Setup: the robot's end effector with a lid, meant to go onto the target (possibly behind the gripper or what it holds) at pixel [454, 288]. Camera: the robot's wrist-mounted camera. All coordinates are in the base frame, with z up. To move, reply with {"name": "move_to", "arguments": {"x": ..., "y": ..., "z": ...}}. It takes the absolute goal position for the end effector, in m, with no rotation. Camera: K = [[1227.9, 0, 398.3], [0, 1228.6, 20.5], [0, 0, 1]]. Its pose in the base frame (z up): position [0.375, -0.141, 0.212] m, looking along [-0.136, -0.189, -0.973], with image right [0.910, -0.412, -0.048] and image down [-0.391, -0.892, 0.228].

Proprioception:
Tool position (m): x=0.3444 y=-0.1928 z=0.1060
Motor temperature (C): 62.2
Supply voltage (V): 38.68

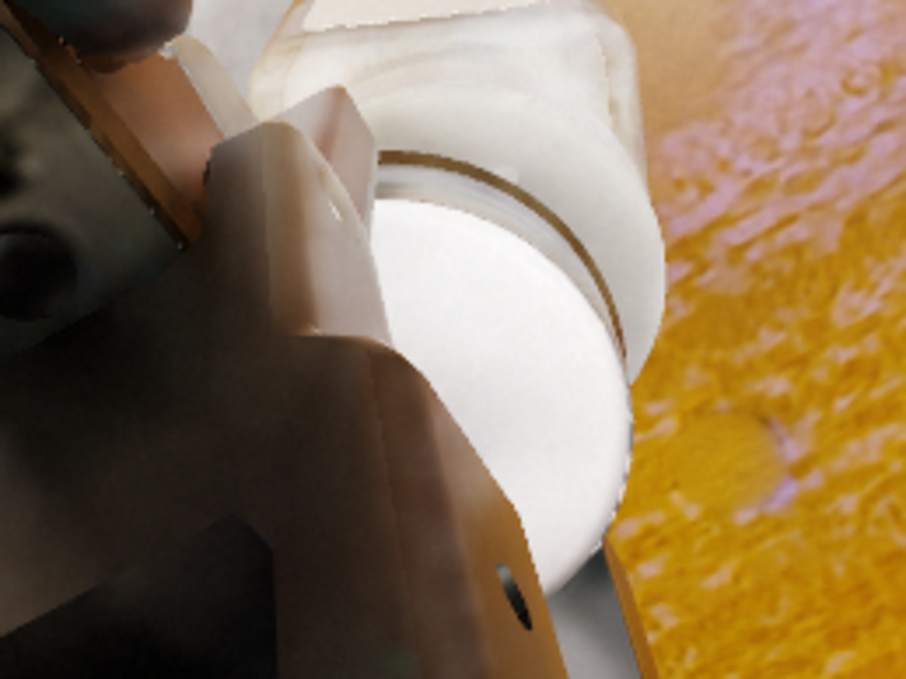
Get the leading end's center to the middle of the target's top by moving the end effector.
{"name": "move_to", "arguments": {"x": 0.3527, "y": -0.1882, "z": 0.1036}}
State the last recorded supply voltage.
38.68 V
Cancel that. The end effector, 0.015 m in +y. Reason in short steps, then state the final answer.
Now at x=0.3444 y=-0.1928 z=0.1060
Move by x=0.0000 y=0.0150 z=0.0000
x: 0.3444 + 0.0000 = 0.3444
y: -0.1928 + 0.0150 = -0.1778
z: 0.1060 + 0.0000 = 0.1060
Answer: {"name": "move_to", "arguments": {"x": 0.3444, "y": -0.1778, "z": 0.1060}}
